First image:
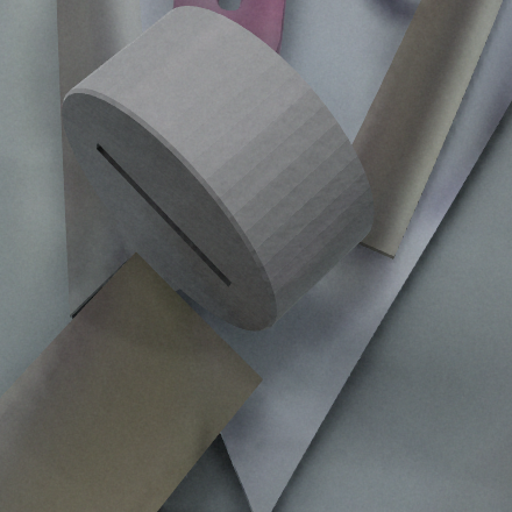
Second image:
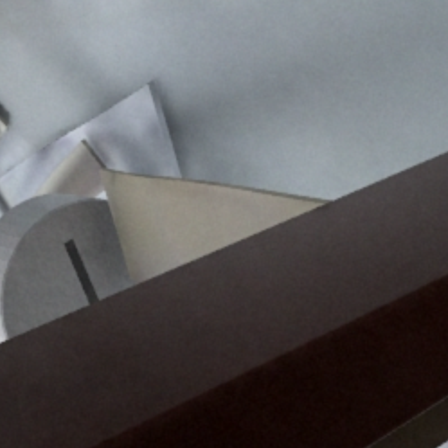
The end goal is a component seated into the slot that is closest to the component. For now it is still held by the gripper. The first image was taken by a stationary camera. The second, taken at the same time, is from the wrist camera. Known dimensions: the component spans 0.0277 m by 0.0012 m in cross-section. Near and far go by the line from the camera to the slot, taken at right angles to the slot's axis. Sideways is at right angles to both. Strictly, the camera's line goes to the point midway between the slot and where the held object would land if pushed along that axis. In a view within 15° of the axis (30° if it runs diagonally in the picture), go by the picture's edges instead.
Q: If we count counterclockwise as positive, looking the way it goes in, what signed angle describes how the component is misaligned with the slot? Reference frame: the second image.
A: -8°
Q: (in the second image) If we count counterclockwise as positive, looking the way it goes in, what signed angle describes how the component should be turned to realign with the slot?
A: 8°
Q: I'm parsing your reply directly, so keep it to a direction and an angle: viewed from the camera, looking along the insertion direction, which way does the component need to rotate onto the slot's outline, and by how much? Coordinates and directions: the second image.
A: counterclockwise 8°
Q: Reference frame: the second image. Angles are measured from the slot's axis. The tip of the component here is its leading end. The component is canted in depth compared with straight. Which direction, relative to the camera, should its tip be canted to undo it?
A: Toward the camera
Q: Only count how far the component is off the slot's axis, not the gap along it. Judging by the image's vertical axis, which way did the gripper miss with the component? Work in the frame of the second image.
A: Up
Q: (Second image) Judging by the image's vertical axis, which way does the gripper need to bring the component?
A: Down
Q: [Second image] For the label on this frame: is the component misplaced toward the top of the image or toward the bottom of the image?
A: Top
